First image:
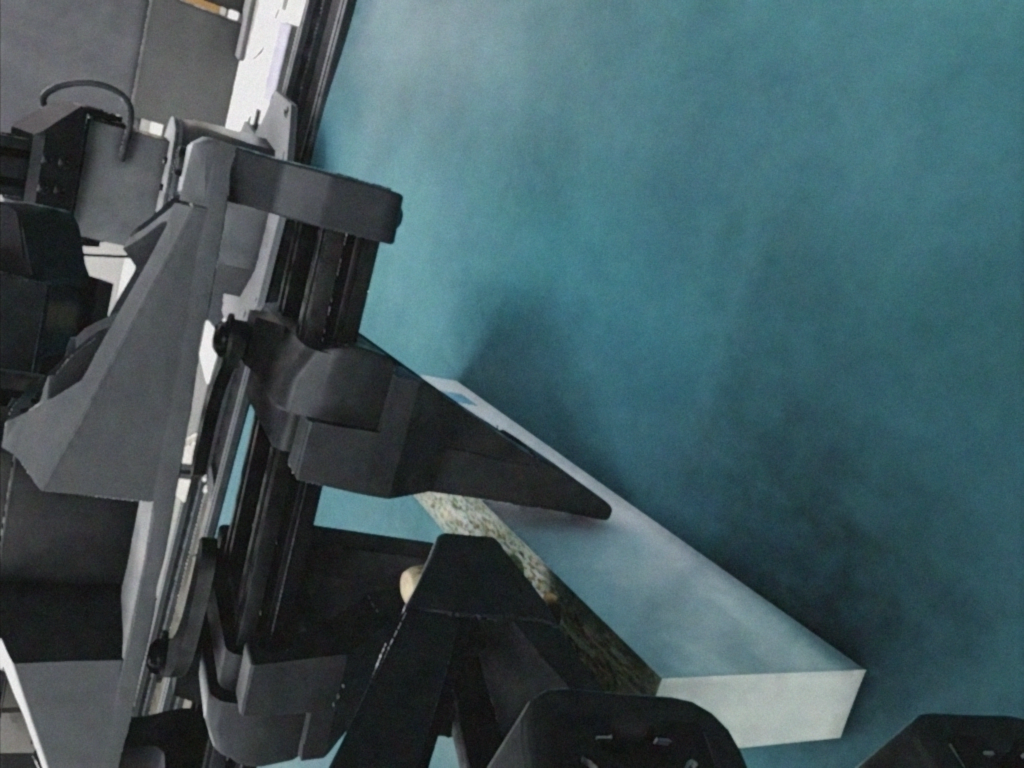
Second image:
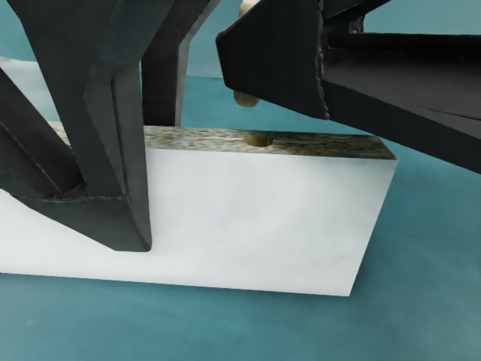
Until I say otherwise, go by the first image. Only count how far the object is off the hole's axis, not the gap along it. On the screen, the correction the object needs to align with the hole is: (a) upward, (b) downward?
(b) downward

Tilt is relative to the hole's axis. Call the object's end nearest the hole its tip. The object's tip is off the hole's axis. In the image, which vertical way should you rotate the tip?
Down

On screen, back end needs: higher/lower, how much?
Higher, 10°

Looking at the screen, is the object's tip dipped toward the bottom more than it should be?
No
